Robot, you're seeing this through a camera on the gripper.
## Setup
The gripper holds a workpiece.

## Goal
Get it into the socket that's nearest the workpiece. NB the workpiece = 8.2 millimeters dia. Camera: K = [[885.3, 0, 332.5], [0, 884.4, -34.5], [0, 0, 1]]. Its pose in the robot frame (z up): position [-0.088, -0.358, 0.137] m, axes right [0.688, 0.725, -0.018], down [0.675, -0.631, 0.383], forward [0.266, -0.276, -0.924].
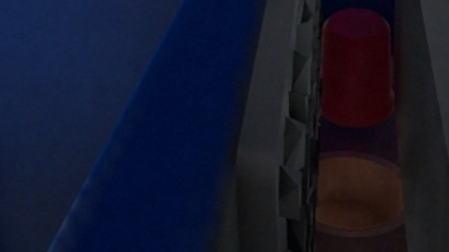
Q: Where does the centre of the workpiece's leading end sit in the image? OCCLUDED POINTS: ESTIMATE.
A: (355, 103)
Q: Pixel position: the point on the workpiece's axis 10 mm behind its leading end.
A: (356, 22)
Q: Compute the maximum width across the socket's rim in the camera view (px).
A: 116
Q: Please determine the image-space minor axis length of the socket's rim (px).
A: 71
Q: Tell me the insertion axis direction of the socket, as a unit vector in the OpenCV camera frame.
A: [-0.06, 0.92, 0.38]
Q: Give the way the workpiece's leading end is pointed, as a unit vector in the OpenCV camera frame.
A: [0.00, 0.89, 0.45]
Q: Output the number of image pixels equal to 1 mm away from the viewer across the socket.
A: 6.1
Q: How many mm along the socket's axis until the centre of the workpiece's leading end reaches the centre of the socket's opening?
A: 5 mm
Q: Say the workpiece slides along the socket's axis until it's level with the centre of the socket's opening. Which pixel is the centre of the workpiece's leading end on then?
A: (352, 146)
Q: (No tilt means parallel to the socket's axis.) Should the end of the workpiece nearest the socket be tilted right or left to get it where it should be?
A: left
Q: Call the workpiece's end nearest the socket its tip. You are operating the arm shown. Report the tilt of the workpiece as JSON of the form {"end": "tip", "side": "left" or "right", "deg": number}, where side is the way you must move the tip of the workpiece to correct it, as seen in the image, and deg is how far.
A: {"end": "tip", "side": "left", "deg": 3}
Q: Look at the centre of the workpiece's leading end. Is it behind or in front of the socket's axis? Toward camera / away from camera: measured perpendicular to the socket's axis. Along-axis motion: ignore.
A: behind
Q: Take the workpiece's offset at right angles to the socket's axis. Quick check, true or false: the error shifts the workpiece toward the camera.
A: False
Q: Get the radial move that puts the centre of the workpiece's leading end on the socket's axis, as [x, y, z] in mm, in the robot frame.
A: [-0.2, -0.2, 7.9]
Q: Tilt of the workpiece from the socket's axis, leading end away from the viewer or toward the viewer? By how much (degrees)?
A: 5 degrees away
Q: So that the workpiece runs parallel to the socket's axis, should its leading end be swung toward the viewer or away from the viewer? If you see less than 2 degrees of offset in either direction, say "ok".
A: toward
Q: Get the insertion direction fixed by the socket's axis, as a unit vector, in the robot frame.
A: [0.68, -0.73, 0.00]
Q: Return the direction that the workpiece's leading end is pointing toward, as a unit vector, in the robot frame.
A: [0.72, -0.68, -0.08]
